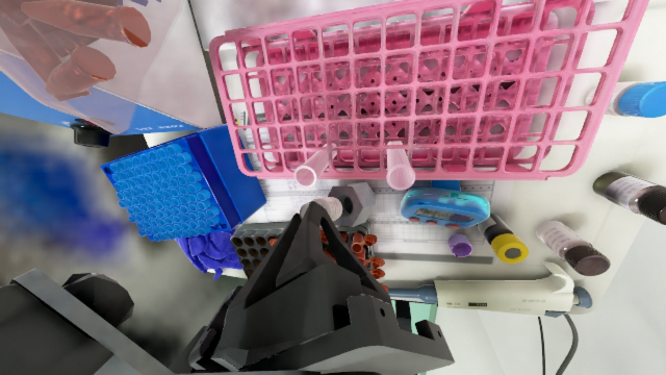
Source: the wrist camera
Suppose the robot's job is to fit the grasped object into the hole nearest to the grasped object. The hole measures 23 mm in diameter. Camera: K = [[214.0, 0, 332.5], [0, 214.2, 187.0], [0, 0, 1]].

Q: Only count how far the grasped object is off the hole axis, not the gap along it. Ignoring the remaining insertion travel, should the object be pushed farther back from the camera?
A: No.
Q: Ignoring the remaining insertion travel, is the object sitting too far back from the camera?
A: Yes.
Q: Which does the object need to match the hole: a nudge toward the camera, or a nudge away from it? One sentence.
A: It needs a nudge toward the camera.
